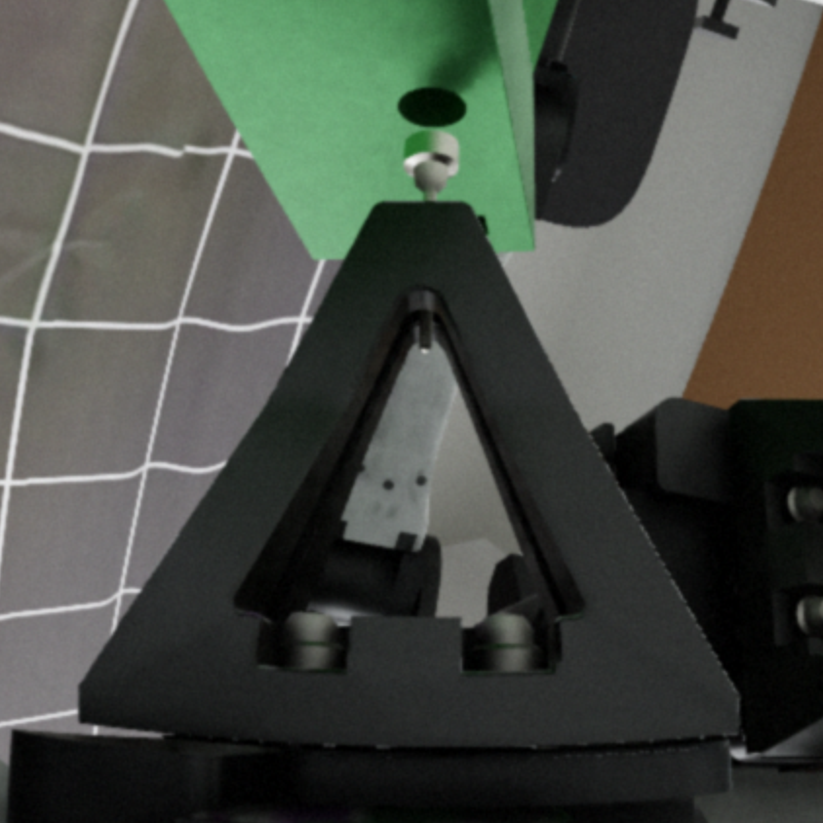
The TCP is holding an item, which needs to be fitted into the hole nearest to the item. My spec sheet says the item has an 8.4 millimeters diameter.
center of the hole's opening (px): (432, 108)
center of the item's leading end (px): (431, 145)
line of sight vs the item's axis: 57°
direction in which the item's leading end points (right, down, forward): [0.00, -0.85, 0.52]
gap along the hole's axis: 8.2 mm
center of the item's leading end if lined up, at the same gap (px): (429, 150)
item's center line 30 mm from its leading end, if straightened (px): (423, 324)
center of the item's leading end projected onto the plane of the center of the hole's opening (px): (434, 102)

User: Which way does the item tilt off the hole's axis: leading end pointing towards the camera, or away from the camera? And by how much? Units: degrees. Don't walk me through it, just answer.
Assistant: 0°

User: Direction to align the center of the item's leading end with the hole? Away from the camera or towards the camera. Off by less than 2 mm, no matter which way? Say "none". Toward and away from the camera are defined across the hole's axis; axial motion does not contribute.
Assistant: none

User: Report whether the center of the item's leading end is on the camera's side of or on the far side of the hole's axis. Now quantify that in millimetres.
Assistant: camera's side, 1.6 mm
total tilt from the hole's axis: 1°
